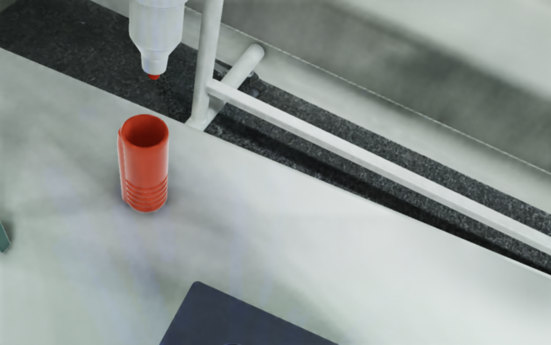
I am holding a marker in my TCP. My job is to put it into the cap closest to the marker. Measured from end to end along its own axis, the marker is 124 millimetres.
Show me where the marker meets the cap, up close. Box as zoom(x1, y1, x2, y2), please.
zoom(0, 0, 240, 240)
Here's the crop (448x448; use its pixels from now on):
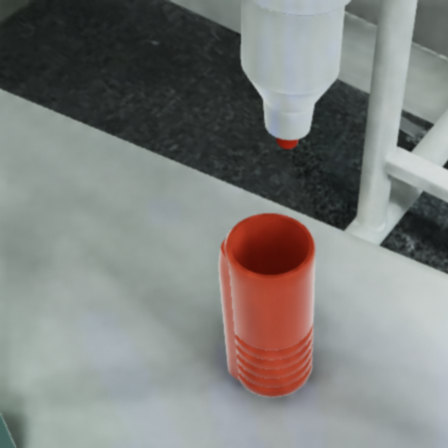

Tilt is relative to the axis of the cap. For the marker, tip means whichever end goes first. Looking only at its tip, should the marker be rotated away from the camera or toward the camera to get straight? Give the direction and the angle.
Away from the camera, 4°

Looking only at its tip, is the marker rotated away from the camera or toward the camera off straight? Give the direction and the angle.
Toward the camera, 4°

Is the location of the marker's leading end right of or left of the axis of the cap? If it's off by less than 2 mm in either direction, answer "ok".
right

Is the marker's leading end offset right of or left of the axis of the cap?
right

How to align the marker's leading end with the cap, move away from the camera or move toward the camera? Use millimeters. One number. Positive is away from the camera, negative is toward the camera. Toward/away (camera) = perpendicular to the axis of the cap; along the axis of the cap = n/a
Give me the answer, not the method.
5

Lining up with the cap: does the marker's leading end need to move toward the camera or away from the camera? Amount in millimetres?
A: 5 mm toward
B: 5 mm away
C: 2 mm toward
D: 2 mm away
B

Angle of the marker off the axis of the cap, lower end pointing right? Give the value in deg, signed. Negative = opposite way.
-1
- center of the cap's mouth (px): (270, 245)
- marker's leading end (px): (286, 145)
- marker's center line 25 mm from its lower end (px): (292, 12)
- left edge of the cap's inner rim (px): (230, 244)
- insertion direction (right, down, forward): [-0.19, 0.58, 0.79]
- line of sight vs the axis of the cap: 40°
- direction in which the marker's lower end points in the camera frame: [-0.21, 0.64, 0.74]
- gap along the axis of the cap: 32 mm
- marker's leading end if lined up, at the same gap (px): (269, 122)
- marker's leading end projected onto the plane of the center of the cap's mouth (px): (285, 267)
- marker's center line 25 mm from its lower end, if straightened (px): (288, 19)
